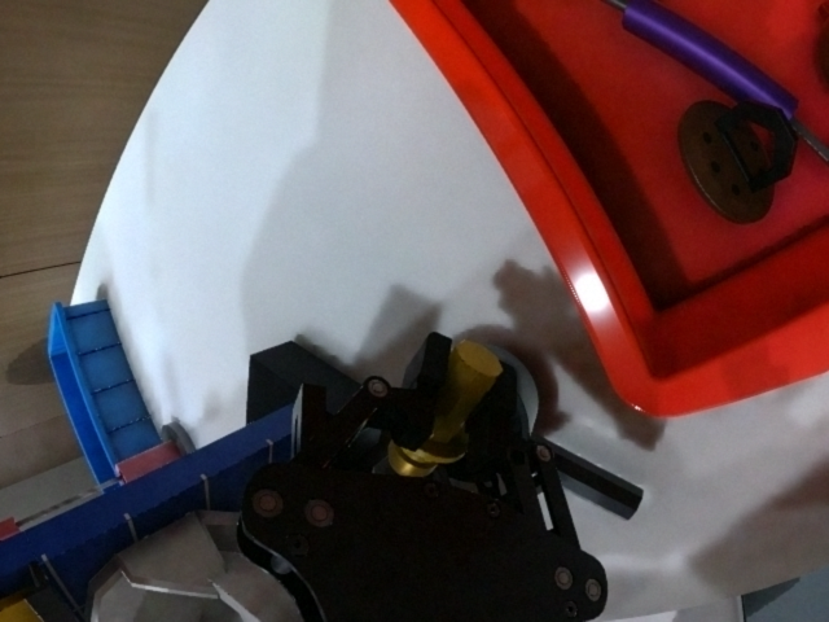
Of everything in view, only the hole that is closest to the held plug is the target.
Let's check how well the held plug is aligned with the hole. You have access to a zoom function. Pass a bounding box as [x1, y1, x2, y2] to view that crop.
[270, 260, 580, 570]
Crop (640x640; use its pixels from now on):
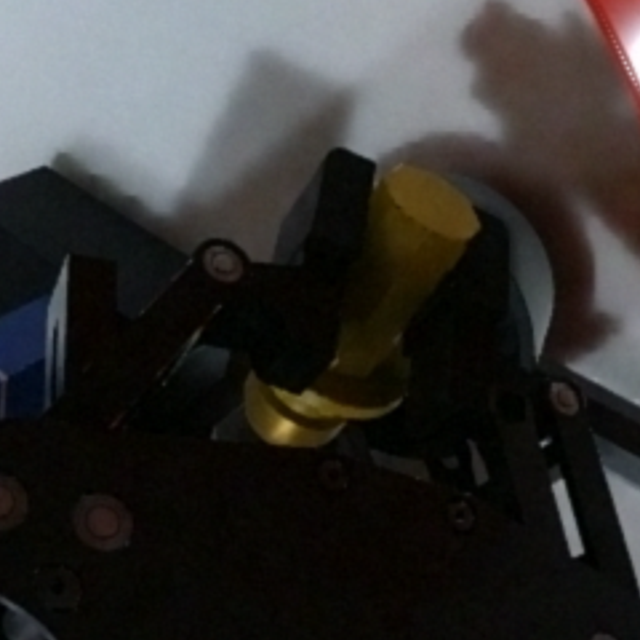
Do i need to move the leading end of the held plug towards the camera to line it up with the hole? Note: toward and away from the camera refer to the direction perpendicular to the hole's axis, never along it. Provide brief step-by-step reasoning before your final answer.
Leading end at (283, 417), hole at (297, 451)
Gap along the axis ≈ 7.7 mm
Pushed straight in, it lands at (273, 446)
Its miss has a component of 4.1 px towards the camera
Scale that way ≈ 3.75 px/mm
Offset = 4.1 / 3.75 = 1.1 mm
=> no
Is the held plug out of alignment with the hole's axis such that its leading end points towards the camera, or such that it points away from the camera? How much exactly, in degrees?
5° away
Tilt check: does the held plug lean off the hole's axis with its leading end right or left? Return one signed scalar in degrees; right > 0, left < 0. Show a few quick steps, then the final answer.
Leading end at (283, 417)
50 mm back along its center line: (426, 211)
If it were straight, that would be at (366, 171)
The difference has a component of 69.0 px right
At about 6.9 px/mm, that's 69.0 / 6.9 = 10.0 mm
Its tail end leans asin(10.0 / 50) = 12° that way, so its leading end points left
=> -12
